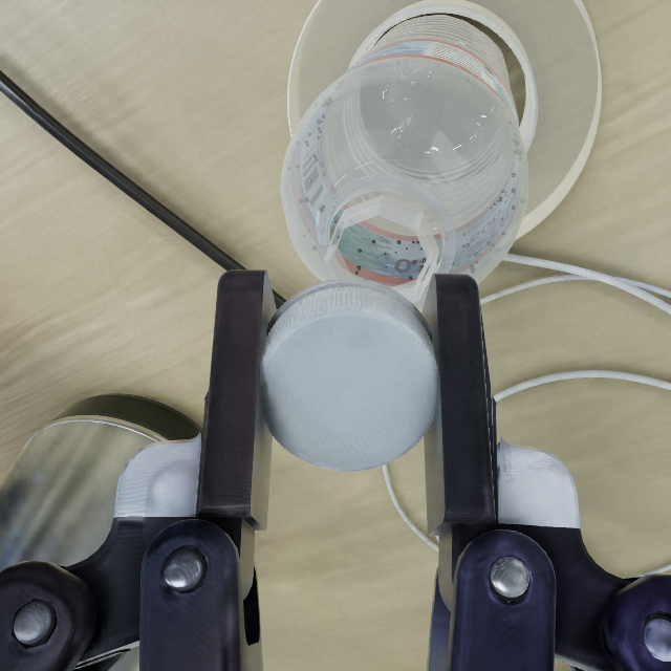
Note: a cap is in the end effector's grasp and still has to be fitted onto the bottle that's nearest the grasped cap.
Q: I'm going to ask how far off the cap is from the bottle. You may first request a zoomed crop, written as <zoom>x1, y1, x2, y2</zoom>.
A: <zoom>200, 130, 580, 510</zoom>
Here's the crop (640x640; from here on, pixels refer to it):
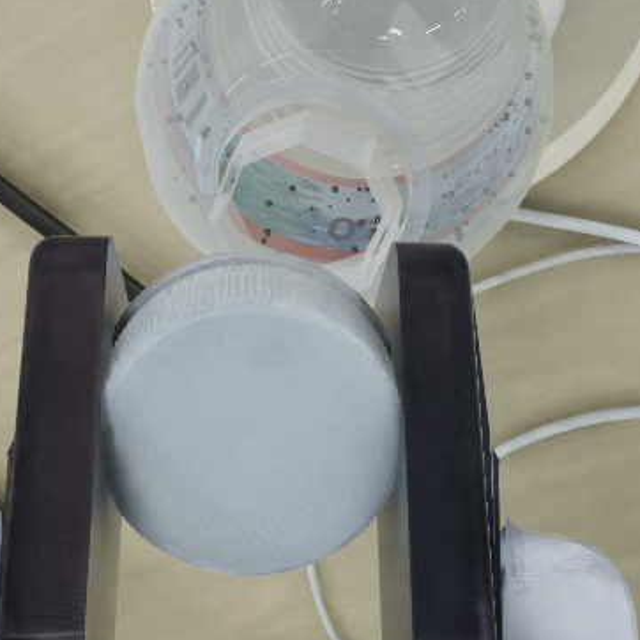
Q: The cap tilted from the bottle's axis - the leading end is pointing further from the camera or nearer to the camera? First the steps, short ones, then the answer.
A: If it were straight, the cap would be seen about 34° from end-on
It's seen about 24° from end-on
Its back end leans 34 - 24 = 10° nearer to the camera, so its leading end points further from the camera
Final answer: further
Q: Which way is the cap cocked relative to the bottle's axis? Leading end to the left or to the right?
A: left
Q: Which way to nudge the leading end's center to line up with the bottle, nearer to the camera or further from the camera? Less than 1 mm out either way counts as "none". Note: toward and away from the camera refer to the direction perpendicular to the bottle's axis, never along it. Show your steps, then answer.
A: Leading end at [248, 390], bottle at [301, 224]
Gap along the axis ≈ 34.6 mm
Pushed straight on, it lands at [296, 241]
Its miss has a component of 17.9 px further from the camera
Scale that way ≈ 7.43 px/mm
Offset = 17.9 / 7.43 = 2.4 mm
Final answer: nearer
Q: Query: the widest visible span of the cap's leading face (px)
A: 296 px
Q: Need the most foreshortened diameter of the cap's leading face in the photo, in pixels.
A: 269 px
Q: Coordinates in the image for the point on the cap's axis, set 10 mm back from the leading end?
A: [249, 436]
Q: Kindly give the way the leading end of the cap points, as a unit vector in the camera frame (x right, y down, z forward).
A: [0.02, -0.37, 0.93]
